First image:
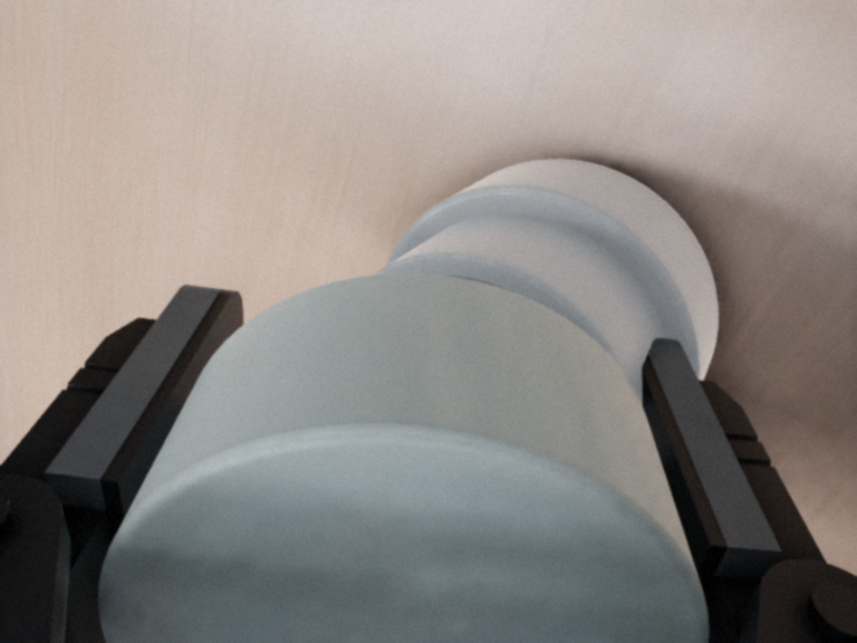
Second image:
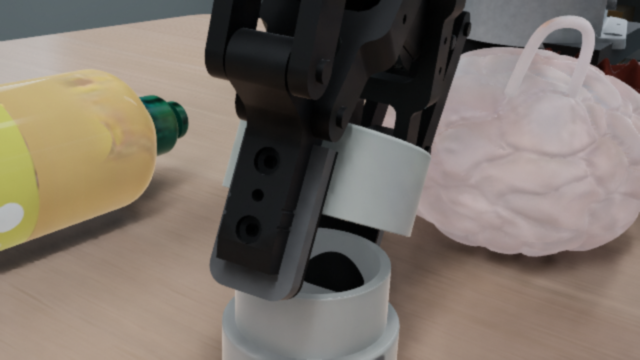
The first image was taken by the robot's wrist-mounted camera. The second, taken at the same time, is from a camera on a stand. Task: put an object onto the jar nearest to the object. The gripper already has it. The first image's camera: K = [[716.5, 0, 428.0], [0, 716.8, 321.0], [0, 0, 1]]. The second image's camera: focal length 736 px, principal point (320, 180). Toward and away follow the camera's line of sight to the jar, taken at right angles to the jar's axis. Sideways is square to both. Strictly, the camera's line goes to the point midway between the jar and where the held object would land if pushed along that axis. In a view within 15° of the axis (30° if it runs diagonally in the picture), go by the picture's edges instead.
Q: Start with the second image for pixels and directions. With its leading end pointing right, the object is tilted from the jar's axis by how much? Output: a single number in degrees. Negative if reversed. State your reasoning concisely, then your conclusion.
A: Leading end at (315, 211)
10 mm back along its center line: (325, 176)
If it were straight, that would be at (317, 177)
The difference has a component of 8.2 px right
At about 3.66 px/mm, that's 8.2 / 3.66 = 2.2 mm
Its tail end leans asin(2.2 / 10) = 13° that way, so its leading end points left
Final answer: -13
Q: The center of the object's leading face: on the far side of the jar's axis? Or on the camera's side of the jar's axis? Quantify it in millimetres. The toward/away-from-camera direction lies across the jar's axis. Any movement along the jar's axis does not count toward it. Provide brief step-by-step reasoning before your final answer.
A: The second image: leading end at (315, 211), jar at (313, 259)
The first image: leading end at (415, 476), jar at (467, 412)
Let g be the gap along the axis, d the offset away from the second image's camera, and s the offset to the right in the second image
s ≈ 0.3 mm
In the second image it looks 13.1 mm out along the axis: 0.89 g + 0.46 d = 13.1
In the first image it looks 9.5 mm out along the axis: 0.64 g - 0.57 d + 0.51 s = 9.5
Solving: g = 14.7 mm, d = 0.1 mm
Final answer: far side, 0.1 mm
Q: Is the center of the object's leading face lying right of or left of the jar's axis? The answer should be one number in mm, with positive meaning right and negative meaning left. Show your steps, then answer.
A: Leading end at (315, 211), jar at (313, 259)
Gap along the axis ≈ 14.7 mm
Pushed straight on, it lands at (314, 259)
Its miss has a component of 0.9 px right
Scale that way ≈ 3.54 px/mm
Offset = 0.9 / 3.54 = 0.3 mm
Final answer: 0.3
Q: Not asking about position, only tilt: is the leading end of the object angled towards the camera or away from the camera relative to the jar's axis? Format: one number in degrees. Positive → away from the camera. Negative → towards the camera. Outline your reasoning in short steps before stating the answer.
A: If it were straight, the object would be seen about 67° from end-on
It's seen about 89° from end-on
Its tail end leans 89 - 67 = 22° away from the camera, so its leading end points towards the camera
Final answer: -22
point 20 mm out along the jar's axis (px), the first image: (389, 500)
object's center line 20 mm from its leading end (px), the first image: (402, 632)
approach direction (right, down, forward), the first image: [0.47, -0.38, 0.80]
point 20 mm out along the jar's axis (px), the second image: (315, 193)
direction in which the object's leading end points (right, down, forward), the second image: [-0.26, 0.96, -0.03]
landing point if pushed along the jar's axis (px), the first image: (469, 414)
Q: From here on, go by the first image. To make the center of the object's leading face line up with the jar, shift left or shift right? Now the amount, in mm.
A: left, 0.3 mm
